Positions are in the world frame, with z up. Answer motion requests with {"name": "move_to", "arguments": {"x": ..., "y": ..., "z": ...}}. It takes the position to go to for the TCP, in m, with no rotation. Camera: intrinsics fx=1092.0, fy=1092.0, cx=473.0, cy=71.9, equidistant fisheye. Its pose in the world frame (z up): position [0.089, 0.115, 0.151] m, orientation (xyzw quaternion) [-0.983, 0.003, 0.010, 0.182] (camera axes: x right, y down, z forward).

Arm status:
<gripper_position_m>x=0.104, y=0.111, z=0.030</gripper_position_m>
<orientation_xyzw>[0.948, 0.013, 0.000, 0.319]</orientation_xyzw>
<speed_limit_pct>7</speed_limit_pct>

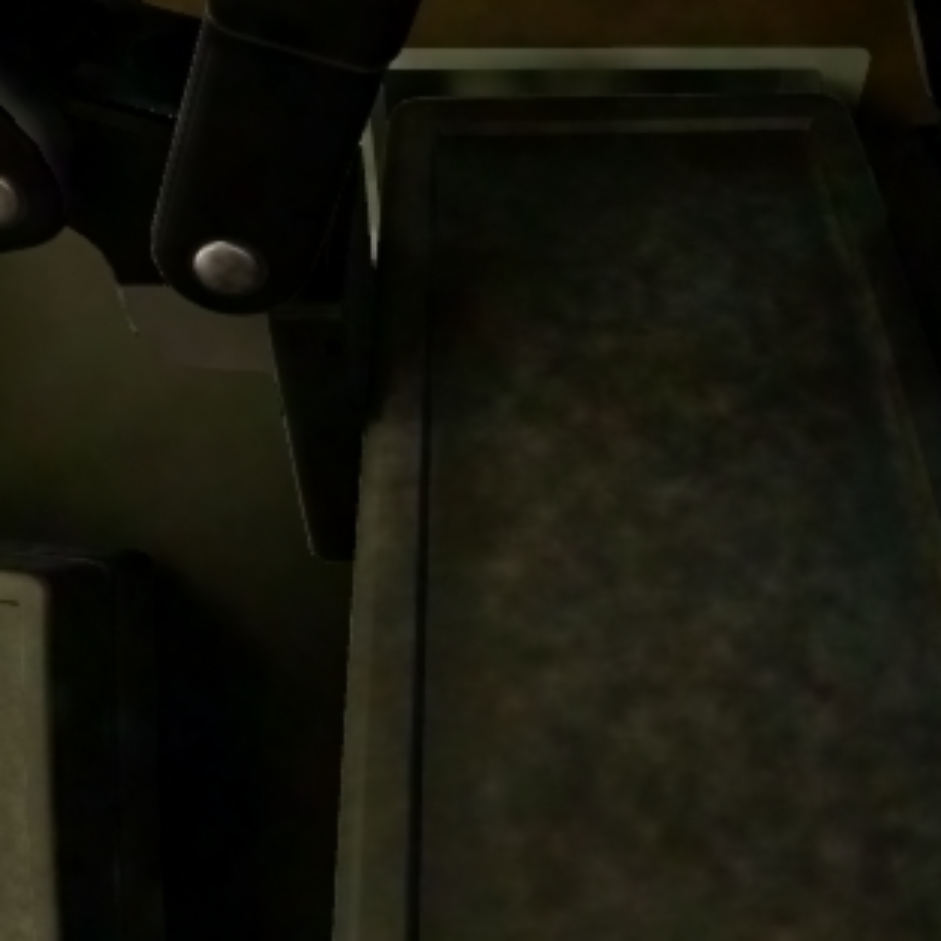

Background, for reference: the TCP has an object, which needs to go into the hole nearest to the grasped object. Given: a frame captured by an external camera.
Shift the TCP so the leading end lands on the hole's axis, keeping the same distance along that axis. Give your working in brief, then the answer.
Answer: Now at x=0.104, y=0.111, z=0.030
Move by x=-0.002, y=0.000, z=0.000
x: 0.104 - 0.002 = 0.102
y: 0.111 + 0.000 = 0.111
z: 0.030 + 0.000 = 0.030
=> {"name": "move_to", "arguments": {"x": 0.102, "y": 0.111, "z": 0.030}}

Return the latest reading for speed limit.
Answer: 7%
